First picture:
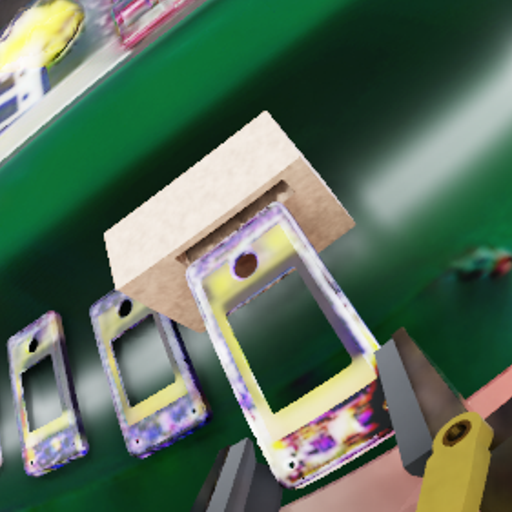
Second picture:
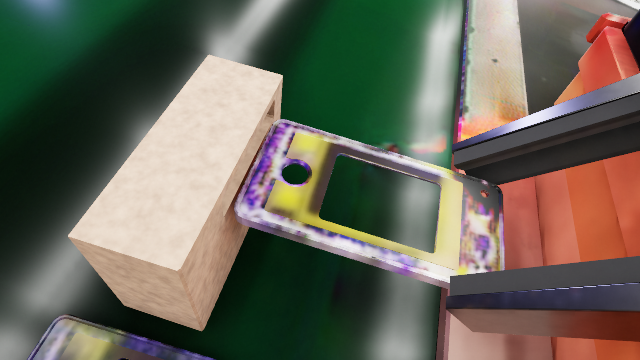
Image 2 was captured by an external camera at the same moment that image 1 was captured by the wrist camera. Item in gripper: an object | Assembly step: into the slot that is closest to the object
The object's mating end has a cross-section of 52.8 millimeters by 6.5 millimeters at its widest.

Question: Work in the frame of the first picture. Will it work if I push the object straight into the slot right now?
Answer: No. Move the object 2.8 mm right and 2.8 mm to the near side. Then push it straight in.
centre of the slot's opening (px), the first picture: (234, 226)
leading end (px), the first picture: (232, 237)
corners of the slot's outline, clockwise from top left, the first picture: (174, 258), (282, 178), (295, 192), (190, 269)
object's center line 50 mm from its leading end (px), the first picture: (281, 330)
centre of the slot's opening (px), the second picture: (251, 153)
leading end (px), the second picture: (254, 164)
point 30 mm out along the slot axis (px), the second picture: (320, 173)
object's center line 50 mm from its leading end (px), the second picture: (371, 200)
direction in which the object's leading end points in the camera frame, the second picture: [-0.96, -0.29, 0.03]
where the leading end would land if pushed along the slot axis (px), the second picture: (248, 162)
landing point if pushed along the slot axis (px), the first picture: (230, 233)
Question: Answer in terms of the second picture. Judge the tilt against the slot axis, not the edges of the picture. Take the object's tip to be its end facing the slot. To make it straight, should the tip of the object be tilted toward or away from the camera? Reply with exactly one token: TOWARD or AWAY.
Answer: AWAY
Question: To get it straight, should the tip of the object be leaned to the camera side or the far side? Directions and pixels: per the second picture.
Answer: Lean it 2° to the far side.
